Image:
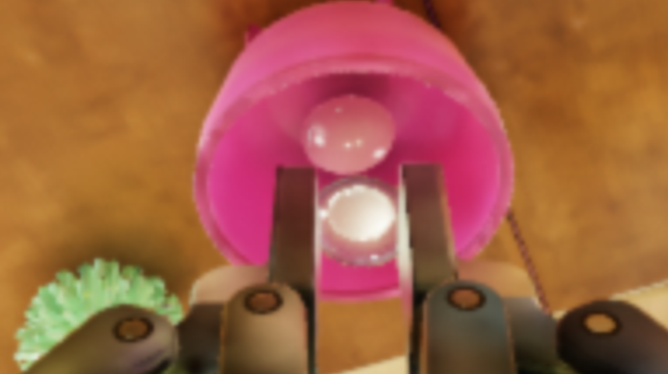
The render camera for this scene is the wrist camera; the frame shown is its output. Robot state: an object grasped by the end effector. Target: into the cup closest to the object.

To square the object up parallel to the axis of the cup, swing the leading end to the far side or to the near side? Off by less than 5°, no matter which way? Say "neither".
Near side

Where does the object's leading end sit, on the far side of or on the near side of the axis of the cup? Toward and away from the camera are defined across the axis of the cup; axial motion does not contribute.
Far side

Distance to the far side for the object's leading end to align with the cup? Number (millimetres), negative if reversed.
-3.0

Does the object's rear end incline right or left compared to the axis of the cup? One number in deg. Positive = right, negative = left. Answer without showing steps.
-2
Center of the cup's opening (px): [354, 194]
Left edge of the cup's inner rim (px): [208, 206]
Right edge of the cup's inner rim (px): [501, 182]
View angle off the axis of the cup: 41°
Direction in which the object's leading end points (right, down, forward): [0.03, -0.53, 0.84]
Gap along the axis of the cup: 2.3 mm
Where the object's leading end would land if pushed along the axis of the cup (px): [360, 206]
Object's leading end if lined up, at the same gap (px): [354, 202]
